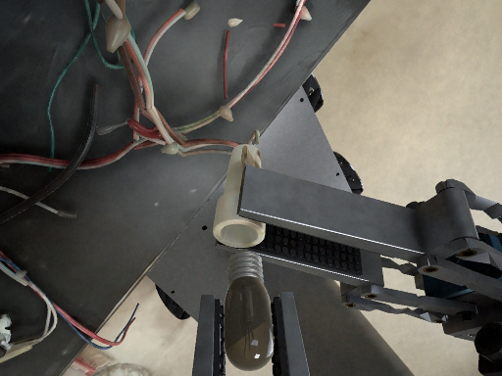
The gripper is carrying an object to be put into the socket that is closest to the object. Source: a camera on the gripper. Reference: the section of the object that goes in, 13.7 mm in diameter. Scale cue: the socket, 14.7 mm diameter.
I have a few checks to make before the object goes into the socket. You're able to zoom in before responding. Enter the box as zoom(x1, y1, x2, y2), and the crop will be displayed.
zoom(130, 146, 360, 376)
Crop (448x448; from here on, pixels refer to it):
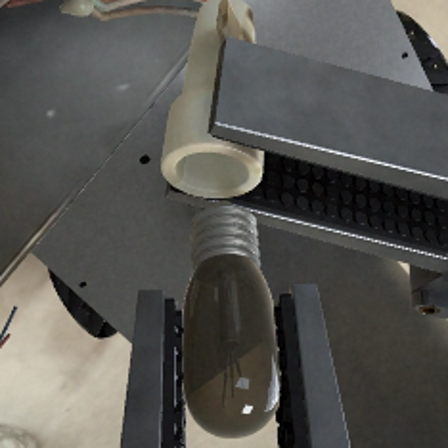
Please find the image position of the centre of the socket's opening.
(211, 173)
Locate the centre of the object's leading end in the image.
(222, 205)
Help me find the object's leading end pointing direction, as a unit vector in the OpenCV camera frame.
[-0.06, -0.68, 0.73]
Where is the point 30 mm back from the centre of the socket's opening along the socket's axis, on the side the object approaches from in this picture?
(197, 314)
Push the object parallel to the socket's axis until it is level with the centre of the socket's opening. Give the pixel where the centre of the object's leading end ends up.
(224, 186)
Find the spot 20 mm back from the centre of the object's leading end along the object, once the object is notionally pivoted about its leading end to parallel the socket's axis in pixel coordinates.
(215, 297)
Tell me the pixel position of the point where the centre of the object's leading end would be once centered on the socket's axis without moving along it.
(209, 192)
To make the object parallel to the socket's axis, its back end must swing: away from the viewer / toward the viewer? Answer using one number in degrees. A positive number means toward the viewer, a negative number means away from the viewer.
-8
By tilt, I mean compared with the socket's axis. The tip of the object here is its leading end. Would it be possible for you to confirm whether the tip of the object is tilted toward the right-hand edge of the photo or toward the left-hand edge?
It is tilted toward the left-hand edge.
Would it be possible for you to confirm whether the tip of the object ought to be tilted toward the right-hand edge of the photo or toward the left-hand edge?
It ought to be tilted toward the right-hand edge.
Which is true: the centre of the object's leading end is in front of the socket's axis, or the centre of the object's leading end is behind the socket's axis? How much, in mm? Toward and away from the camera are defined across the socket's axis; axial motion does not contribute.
behind, 5 mm
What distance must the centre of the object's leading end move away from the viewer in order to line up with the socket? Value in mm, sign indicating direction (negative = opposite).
-5
